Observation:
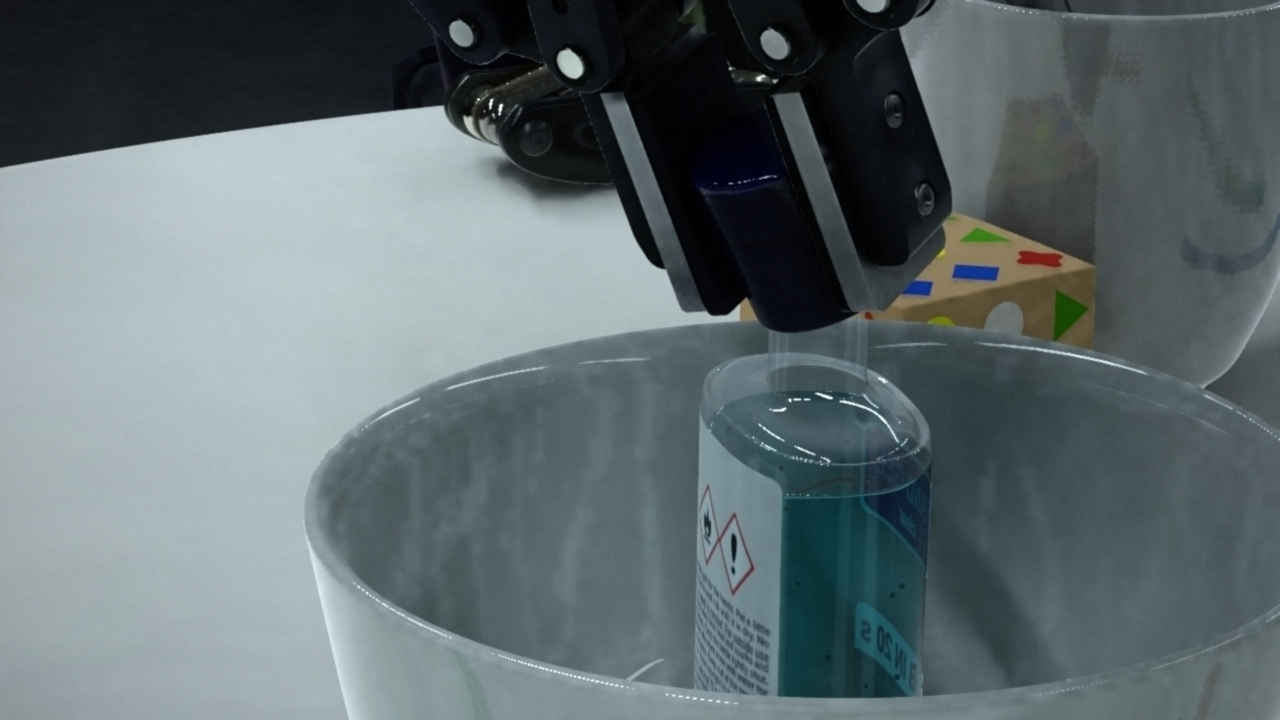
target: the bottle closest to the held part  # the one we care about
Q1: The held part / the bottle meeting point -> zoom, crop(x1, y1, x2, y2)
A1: crop(610, 0, 1090, 480)
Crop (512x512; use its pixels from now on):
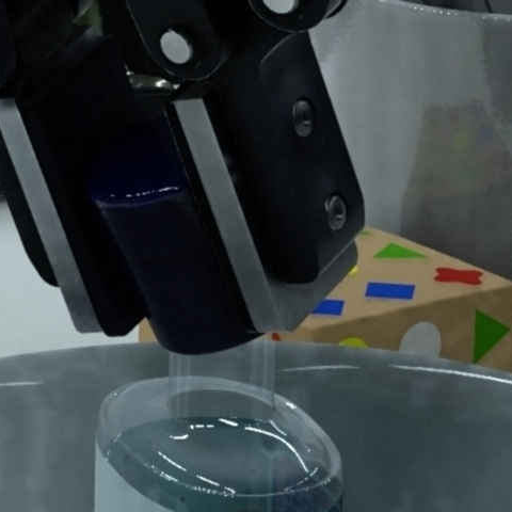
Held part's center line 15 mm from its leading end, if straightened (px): (237, 204)
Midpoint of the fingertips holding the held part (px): (223, 296)
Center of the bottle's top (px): (219, 405)
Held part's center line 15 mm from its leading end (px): (195, 218)
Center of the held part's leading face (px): (234, 306)
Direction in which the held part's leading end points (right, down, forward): [0.39, 0.80, 0.46]
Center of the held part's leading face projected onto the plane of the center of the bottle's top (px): (231, 402)
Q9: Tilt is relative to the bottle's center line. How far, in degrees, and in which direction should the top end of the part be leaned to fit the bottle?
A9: 23° to the right
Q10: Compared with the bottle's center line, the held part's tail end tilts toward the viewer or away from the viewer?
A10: Toward
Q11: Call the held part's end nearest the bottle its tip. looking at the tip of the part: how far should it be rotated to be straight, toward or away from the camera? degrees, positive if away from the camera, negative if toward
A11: -12°
